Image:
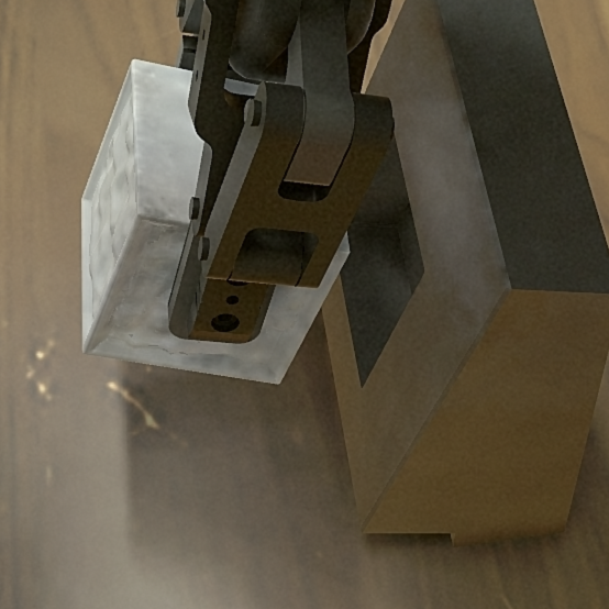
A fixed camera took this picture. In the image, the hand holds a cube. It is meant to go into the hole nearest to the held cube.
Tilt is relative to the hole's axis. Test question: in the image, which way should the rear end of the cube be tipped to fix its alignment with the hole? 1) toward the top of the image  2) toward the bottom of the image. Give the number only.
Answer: 2

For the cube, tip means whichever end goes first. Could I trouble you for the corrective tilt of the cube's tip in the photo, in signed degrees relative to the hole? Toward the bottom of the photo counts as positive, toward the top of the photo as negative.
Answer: -7°

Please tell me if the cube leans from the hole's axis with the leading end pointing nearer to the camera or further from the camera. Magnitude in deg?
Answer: 1° further

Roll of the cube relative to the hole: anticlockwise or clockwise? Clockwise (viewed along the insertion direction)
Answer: Anticlockwise

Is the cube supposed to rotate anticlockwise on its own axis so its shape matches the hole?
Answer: No

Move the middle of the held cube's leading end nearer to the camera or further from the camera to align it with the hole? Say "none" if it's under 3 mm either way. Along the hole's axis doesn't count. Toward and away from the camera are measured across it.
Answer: none

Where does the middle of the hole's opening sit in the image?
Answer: [373, 244]

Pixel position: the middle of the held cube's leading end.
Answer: [305, 242]

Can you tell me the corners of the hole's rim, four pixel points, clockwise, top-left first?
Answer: [386, 97], [425, 271], [361, 389], [330, 222]

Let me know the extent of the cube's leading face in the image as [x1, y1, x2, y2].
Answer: [263, 98, 354, 385]

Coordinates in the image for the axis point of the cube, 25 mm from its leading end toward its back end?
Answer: [211, 224]

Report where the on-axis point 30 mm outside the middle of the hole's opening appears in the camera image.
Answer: [261, 238]

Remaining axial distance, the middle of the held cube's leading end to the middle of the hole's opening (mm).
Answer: 18 mm

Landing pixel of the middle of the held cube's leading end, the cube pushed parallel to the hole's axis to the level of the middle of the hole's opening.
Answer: [373, 245]

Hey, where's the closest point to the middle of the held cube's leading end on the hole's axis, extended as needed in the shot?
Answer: [305, 241]
